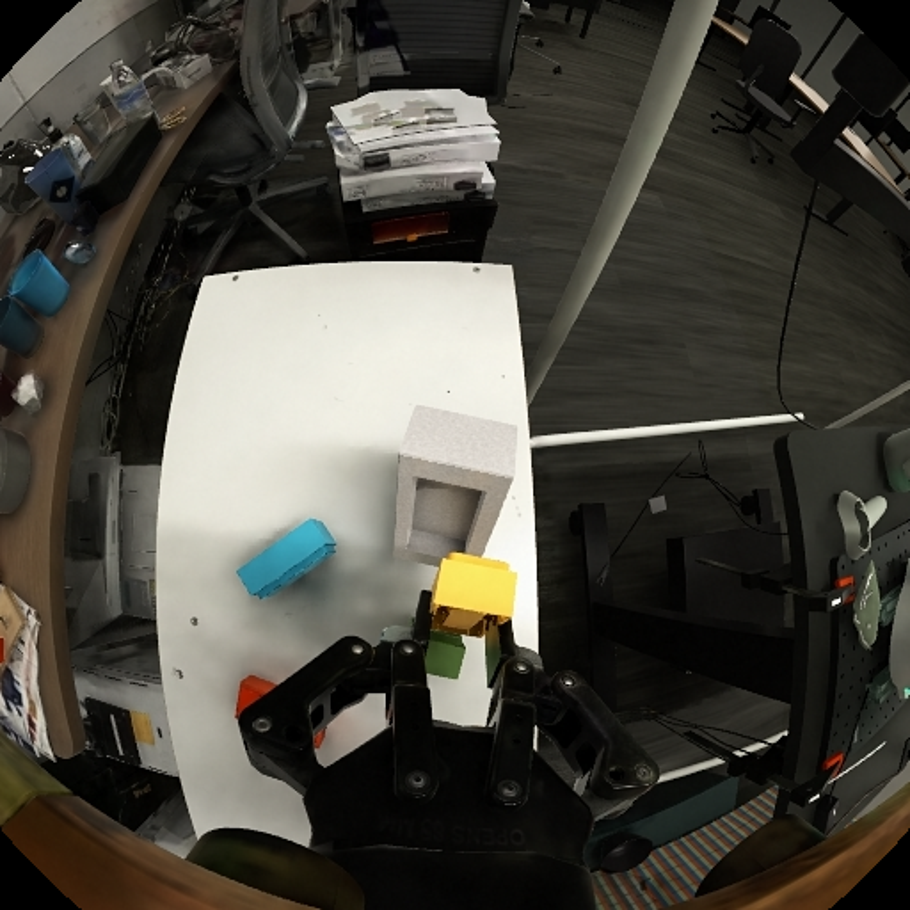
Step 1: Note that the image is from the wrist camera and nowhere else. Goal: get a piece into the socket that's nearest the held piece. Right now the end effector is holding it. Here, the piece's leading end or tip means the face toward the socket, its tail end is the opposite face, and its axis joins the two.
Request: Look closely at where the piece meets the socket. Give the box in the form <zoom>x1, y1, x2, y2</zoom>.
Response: <zoom>360, 430, 580, 650</zoom>
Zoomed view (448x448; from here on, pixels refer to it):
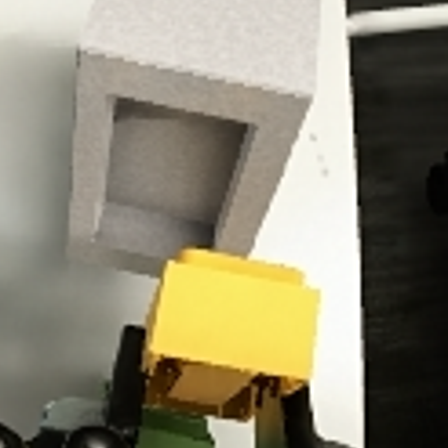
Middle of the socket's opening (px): [164, 192]
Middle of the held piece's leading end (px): [221, 297]
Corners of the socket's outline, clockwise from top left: [107, 93], [258, 125], [209, 268], [92, 243]
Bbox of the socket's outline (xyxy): [92, 93, 258, 268]
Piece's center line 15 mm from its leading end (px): [211, 357]
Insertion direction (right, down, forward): [0.15, -0.70, 0.69]
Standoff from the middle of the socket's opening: 20.3 mm
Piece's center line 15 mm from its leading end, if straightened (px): [212, 353]
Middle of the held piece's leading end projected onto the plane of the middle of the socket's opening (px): [232, 225]
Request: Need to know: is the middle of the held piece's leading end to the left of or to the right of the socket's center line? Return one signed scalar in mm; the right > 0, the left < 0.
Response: 17.6
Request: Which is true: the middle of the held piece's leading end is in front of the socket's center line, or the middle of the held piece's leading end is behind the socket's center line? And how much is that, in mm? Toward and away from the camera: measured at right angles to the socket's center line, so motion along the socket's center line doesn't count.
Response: 9.6 mm behind
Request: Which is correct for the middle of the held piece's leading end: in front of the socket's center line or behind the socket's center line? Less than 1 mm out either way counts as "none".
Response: Behind
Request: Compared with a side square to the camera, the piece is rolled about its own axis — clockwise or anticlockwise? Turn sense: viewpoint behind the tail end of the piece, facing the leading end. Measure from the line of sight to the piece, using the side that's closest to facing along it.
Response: Clockwise
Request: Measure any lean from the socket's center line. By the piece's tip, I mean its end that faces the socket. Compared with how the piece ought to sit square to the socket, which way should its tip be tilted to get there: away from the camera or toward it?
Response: Away from the camera
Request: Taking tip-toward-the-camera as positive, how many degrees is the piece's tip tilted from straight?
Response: 9.9 degrees
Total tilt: 9.9°
